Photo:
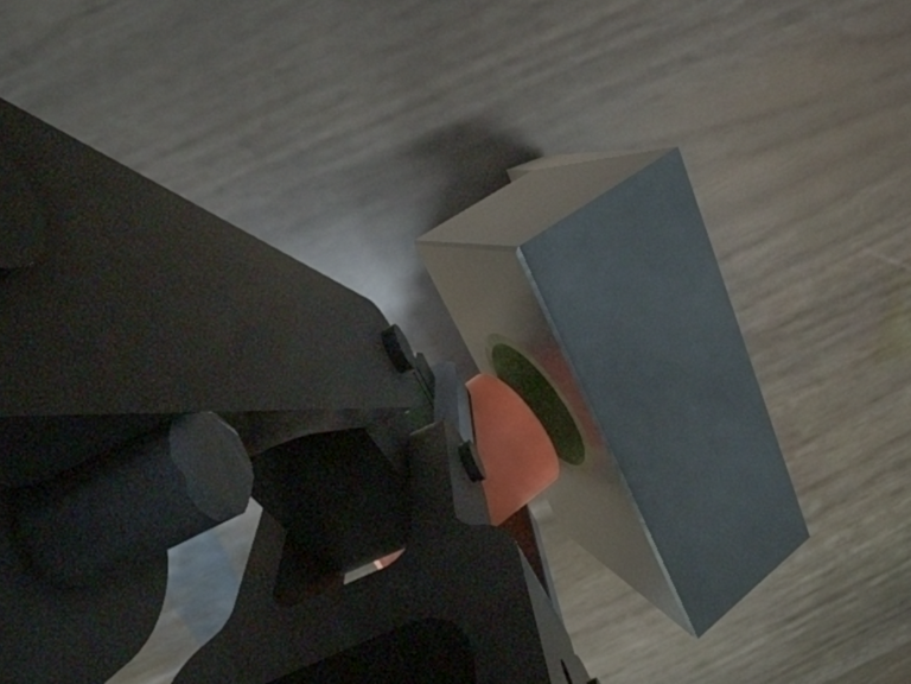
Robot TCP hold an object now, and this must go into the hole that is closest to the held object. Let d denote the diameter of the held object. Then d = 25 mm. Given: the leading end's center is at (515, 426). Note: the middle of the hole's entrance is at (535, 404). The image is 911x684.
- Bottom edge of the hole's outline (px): (579, 465)
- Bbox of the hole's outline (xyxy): [491, 343, 584, 465]
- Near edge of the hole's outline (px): (555, 390)
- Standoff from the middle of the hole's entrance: 2.9 mm
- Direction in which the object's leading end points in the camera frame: [0.79, -0.52, 0.32]
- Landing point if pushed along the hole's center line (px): (527, 418)
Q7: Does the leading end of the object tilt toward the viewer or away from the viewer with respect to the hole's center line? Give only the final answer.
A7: Away
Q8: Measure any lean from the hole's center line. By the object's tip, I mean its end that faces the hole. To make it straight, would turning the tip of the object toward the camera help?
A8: Yes
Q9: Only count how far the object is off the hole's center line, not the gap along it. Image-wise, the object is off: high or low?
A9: Low
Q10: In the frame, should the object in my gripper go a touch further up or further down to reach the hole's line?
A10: up
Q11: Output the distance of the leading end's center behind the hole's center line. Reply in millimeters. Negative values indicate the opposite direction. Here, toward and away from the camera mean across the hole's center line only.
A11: 9.7
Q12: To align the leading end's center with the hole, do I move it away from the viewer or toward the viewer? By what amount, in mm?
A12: Toward, 9.7 mm
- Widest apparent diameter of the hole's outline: 147 px
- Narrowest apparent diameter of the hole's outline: 43 px
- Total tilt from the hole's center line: 4 degrees
